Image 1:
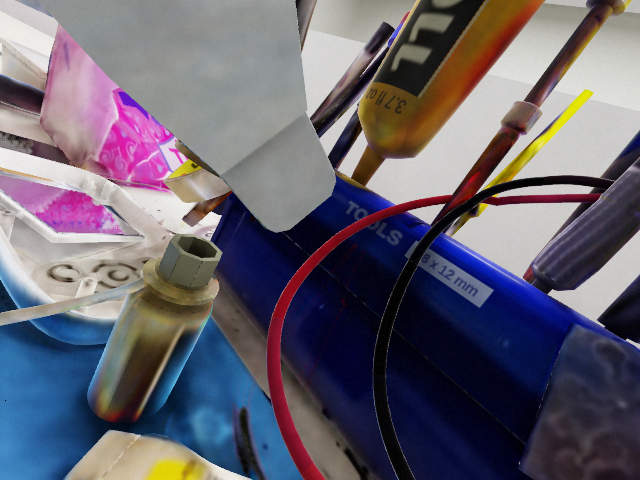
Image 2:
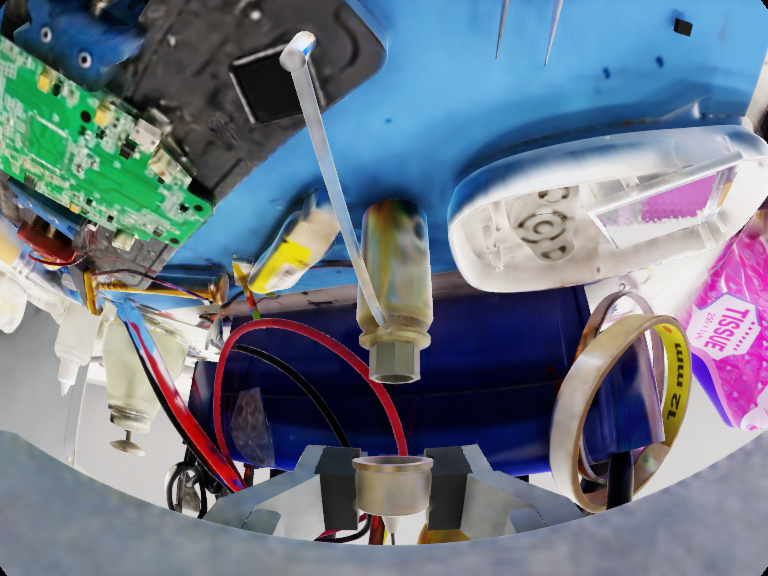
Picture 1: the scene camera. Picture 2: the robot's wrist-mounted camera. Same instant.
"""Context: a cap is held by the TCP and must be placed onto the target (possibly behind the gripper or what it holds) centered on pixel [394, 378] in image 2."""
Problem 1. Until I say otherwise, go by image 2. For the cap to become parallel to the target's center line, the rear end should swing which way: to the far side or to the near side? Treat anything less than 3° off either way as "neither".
near side
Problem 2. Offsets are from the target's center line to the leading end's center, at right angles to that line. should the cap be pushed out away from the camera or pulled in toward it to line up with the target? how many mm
pushed out away from the camera, 4 mm
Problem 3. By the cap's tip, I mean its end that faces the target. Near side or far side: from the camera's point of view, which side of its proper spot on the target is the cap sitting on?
Near side
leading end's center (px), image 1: (217, 168)
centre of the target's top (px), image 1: (197, 246)
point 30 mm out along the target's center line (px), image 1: (245, 143)
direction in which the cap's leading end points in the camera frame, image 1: [-0.55, 0.82, 0.18]
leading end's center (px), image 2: (392, 460)
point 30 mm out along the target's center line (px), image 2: (393, 490)
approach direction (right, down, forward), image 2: [0.02, -0.88, 0.47]
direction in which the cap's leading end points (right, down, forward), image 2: [0.00, -0.92, 0.39]
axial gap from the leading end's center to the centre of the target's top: 22 mm
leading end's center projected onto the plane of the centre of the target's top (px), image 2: (393, 375)
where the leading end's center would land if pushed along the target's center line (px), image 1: (183, 244)
